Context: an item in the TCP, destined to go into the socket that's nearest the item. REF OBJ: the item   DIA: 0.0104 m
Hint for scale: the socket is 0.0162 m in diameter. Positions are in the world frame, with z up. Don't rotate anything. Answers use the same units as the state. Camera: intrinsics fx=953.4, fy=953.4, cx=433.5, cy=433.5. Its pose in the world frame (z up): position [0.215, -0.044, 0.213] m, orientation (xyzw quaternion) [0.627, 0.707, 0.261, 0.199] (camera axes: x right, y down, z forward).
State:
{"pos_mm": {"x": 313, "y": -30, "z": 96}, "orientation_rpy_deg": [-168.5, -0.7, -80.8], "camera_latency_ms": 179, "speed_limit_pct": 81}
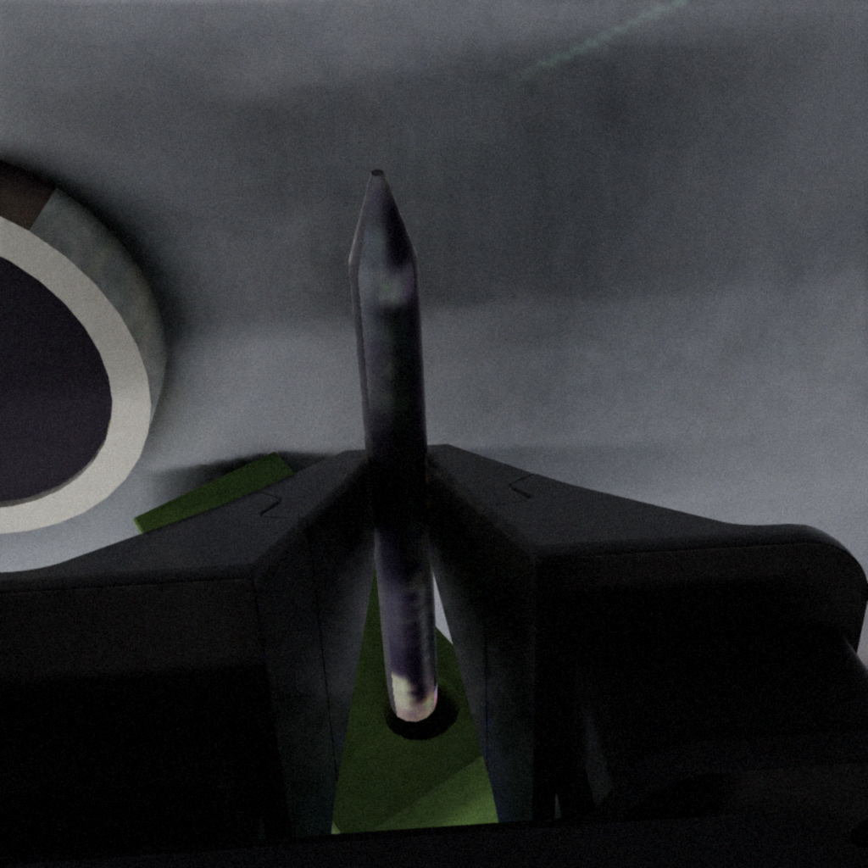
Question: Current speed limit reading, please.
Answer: 81%
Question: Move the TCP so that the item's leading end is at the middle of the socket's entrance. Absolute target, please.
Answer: {"x": 313, "y": -28, "z": 96}
